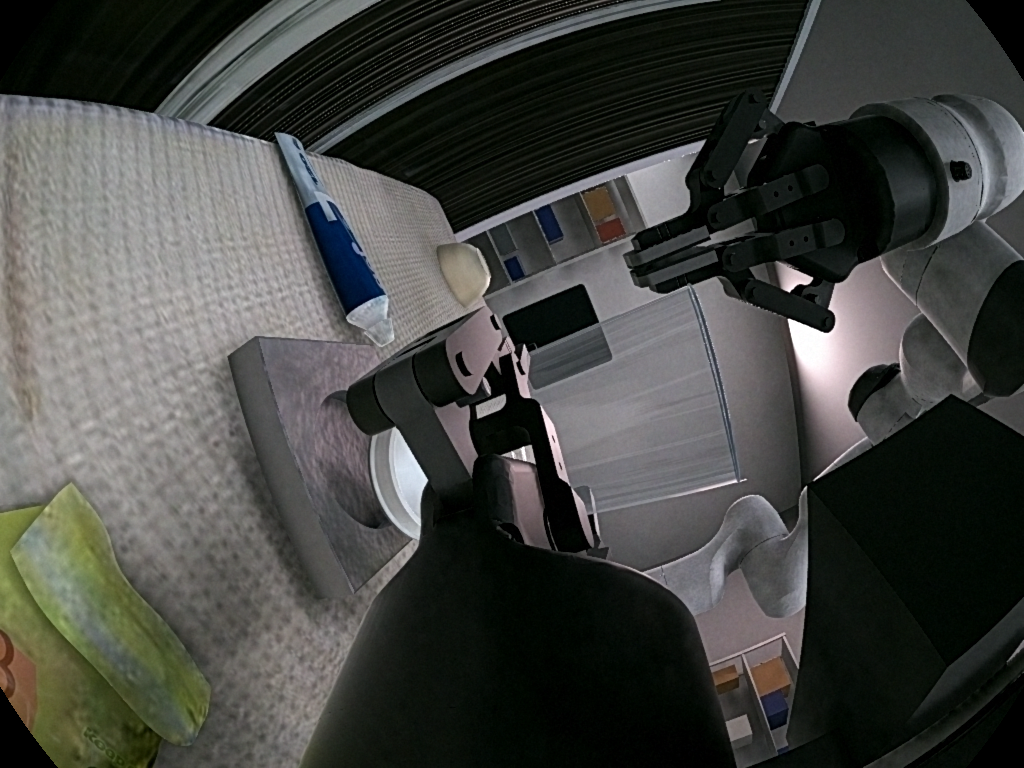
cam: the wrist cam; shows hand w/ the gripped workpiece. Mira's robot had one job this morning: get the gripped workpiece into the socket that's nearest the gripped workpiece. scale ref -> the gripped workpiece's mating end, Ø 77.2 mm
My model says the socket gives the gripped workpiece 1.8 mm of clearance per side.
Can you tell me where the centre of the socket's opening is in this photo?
[365, 458]

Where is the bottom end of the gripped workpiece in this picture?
[422, 469]

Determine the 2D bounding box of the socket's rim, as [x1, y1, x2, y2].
[314, 390, 406, 528]

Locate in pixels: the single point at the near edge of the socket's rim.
[320, 470]

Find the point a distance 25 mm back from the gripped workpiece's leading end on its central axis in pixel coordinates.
[459, 461]

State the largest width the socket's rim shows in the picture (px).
145 px

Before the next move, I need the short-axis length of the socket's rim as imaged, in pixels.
80 px

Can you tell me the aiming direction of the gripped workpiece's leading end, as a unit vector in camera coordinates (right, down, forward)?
[-0.85, 0.28, 0.45]

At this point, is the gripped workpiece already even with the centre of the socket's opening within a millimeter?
no

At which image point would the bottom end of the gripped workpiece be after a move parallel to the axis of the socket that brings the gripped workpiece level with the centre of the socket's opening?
[379, 484]

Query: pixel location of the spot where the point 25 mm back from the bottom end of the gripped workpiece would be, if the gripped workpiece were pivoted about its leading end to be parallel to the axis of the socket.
[463, 455]

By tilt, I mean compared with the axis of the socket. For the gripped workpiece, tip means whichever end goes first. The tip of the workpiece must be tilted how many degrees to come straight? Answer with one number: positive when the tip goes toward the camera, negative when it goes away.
+15°

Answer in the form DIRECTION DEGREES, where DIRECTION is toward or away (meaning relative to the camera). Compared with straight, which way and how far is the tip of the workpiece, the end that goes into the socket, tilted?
away 15

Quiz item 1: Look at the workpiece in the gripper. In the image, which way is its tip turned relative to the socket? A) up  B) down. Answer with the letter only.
A

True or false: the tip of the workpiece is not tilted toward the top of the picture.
False

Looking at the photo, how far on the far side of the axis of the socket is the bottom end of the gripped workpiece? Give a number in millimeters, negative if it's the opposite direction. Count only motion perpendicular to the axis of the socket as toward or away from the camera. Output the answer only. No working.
+4.1
